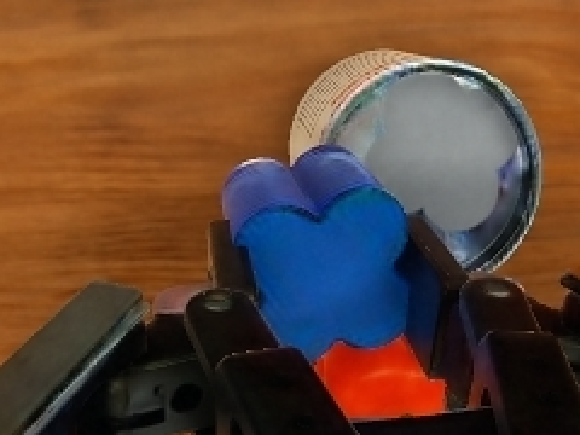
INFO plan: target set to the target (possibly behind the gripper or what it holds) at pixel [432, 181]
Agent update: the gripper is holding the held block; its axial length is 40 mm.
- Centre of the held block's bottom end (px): (299, 220)
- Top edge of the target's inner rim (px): (438, 71)
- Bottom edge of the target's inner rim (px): (423, 285)
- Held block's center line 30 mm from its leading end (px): (320, 263)
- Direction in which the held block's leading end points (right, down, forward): [-0.04, -0.32, 0.95]
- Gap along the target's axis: 2.7 mm
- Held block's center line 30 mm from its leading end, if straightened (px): (316, 256)
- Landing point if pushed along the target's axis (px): (298, 217)
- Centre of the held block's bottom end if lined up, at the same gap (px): (435, 184)
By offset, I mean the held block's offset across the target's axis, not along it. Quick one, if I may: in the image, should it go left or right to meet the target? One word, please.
right
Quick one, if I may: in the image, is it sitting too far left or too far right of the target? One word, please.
left
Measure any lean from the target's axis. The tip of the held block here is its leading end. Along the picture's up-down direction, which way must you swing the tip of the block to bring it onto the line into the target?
Downward
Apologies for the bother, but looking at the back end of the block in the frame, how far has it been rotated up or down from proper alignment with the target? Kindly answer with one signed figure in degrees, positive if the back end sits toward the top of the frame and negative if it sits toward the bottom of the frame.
-3.0°
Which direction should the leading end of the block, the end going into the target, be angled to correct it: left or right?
right
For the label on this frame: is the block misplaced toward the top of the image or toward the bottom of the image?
Bottom
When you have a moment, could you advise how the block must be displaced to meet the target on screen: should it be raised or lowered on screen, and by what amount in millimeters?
Raised, 9.8 mm
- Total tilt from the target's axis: 3.6 degrees
